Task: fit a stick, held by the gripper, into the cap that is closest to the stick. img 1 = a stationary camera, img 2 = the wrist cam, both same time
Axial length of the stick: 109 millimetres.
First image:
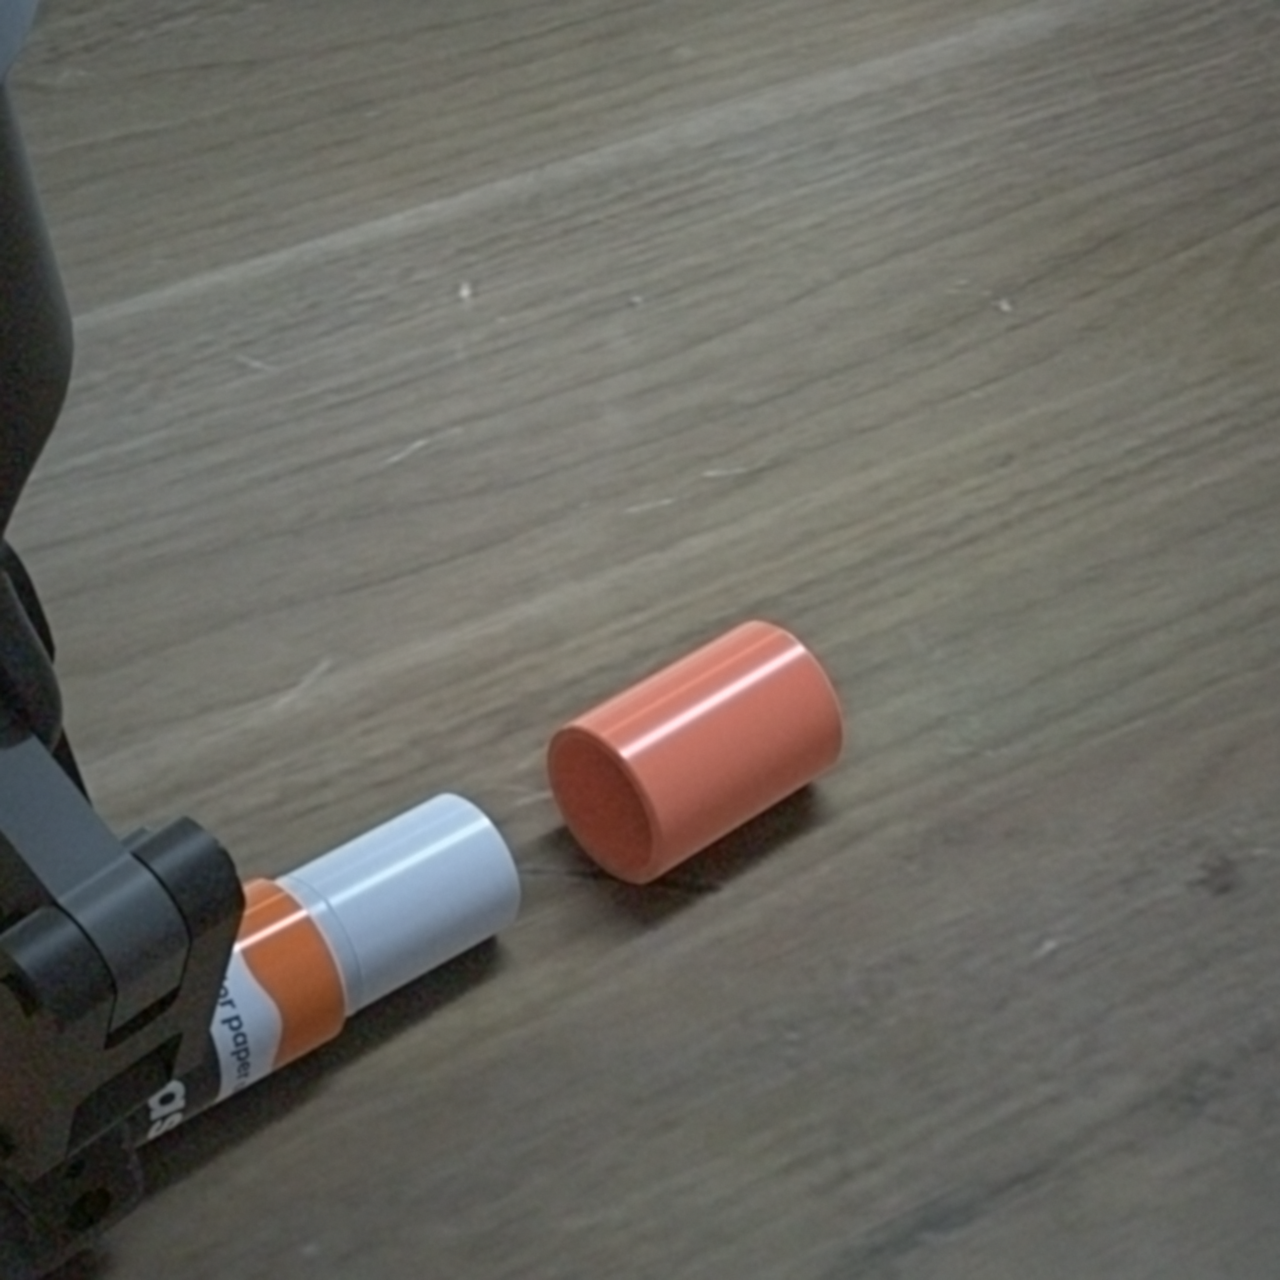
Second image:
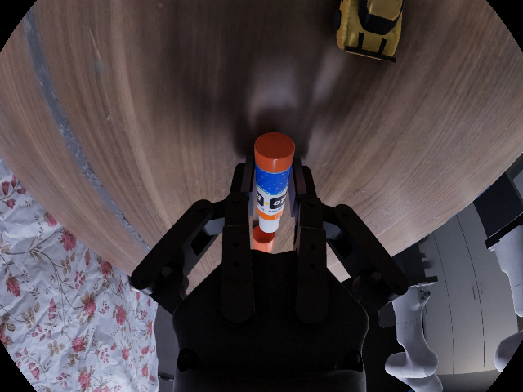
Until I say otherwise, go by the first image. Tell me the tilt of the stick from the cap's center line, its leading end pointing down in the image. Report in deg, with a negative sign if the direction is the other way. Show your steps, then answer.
Leading end at [473, 860]
30 mm back along its center line: [302, 952]
If it were straight, that would be at [302, 961]
The difference has a component of 7.7 px up in the image
At about 7.39 px/mm, that's 7.7 / 7.39 = 1.0 mm
Its back end leans asin(1.0 / 30) = 2° that way, so its leading end points down in the image
=> +2
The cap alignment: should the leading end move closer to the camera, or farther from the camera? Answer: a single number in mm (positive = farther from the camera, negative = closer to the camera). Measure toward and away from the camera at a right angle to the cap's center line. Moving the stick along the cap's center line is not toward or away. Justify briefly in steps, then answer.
The first image: leading end at [473, 860], cap at [602, 805]
The second image: leading end at [269, 223], cap at [263, 233]
Let g be the gap along the axis, d the offset away from the first image's camera, and s the offset downward in the first image
s ≈ -2.6 mm
In the first image it looks 19.4 mm out along the axis: 0.88 g + 0.48 d = 19.4
In the second image it looks 5.2 mm across the axis (right is positive): 0.65 d - 0.76 s = 5.2
Solving: g = 19.3 mm, d = 5.0 mm
=> -5.0
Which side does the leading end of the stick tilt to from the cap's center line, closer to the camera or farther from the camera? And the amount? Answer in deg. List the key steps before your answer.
If it were straight, the stick would be seen about 64° from end-on
It's seen about 61° from end-on
Its back end leans 64 - 61 = 3° closer to the camera, so its leading end points farther from the camera
=> 3° farther
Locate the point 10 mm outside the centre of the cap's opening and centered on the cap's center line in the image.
[548, 837]
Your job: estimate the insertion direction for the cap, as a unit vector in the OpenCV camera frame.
[0.75, -0.43, 0.50]
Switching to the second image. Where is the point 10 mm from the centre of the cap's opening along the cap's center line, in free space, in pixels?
[263, 229]
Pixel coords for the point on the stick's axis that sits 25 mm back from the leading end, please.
[269, 212]
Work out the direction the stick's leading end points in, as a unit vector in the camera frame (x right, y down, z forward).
[0.00, 0.54, 0.84]
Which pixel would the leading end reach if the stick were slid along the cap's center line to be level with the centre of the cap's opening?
[268, 231]
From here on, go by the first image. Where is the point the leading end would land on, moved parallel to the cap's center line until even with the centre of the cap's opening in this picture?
[578, 798]
